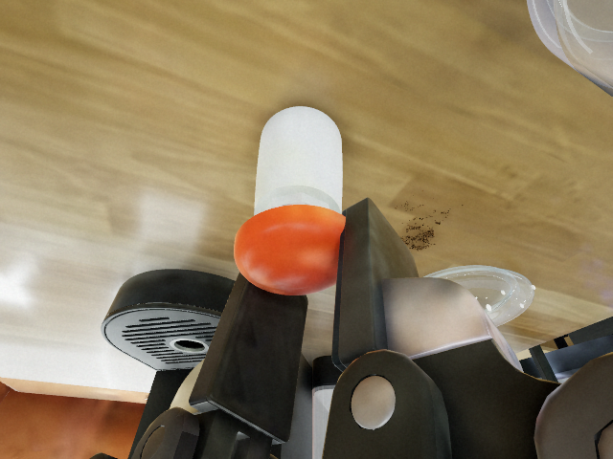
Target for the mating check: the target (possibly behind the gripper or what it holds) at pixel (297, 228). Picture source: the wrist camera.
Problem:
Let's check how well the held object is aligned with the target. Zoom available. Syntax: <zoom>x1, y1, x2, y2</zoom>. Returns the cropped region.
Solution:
<zoom>130, 70, 420, 360</zoom>
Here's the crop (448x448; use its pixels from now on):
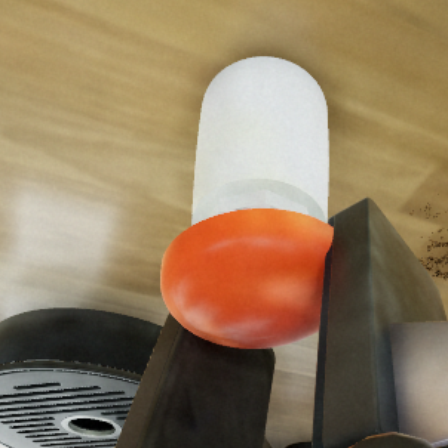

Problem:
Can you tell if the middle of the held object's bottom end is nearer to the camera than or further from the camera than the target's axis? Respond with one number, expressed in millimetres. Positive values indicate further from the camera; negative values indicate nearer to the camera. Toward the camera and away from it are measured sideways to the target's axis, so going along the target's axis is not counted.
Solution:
-14.6

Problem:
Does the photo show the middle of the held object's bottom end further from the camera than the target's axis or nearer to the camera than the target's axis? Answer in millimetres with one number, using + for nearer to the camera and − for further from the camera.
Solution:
+14.6

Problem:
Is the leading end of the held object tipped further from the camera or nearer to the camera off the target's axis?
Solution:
Nearer

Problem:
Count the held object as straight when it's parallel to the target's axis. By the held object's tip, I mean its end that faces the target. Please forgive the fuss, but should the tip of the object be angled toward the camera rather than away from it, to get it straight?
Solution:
No

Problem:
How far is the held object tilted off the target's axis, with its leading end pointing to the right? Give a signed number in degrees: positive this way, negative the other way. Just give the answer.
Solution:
-5

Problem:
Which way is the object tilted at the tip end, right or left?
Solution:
Left
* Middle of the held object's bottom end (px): (257, 269)
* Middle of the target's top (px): (258, 245)
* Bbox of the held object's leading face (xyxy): [161, 206, 351, 316]
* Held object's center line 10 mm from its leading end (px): (261, 327)
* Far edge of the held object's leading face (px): (255, 316)
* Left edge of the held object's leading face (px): (162, 272)
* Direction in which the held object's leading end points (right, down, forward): [-0.07, -0.79, 0.61]
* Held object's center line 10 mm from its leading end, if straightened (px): (255, 324)
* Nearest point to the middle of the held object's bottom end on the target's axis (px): (255, 321)
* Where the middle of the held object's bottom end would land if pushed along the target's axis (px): (261, 192)
